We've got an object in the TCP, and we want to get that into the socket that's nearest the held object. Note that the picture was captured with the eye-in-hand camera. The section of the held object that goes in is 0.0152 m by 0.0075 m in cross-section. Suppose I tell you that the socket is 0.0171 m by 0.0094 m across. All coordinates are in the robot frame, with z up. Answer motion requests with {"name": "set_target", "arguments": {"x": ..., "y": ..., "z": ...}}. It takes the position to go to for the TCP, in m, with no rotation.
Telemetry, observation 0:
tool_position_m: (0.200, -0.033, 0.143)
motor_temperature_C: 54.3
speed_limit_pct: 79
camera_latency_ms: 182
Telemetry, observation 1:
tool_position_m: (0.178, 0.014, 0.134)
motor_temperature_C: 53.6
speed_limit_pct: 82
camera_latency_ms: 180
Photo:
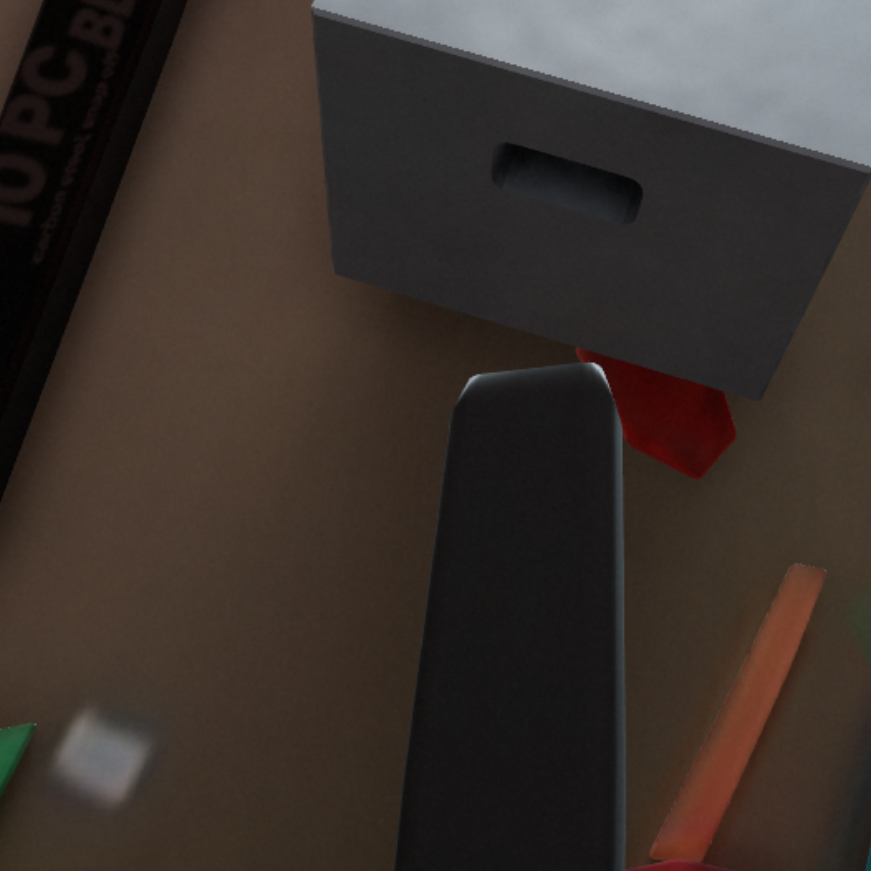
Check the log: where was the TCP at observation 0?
(0.200, -0.033, 0.143)
